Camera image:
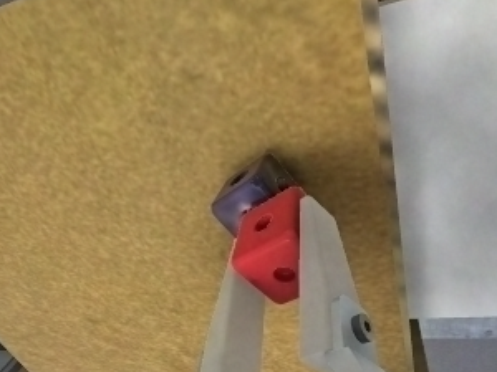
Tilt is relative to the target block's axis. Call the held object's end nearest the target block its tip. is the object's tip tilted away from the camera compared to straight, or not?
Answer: no
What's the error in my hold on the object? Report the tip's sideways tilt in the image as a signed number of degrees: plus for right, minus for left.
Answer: -7°
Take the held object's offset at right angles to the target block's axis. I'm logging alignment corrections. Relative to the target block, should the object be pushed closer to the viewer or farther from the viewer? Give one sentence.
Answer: It should be pushed farther from the viewer.
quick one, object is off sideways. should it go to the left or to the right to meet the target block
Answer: to the left
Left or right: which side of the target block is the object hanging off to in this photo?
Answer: right
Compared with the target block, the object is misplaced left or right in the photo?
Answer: Right
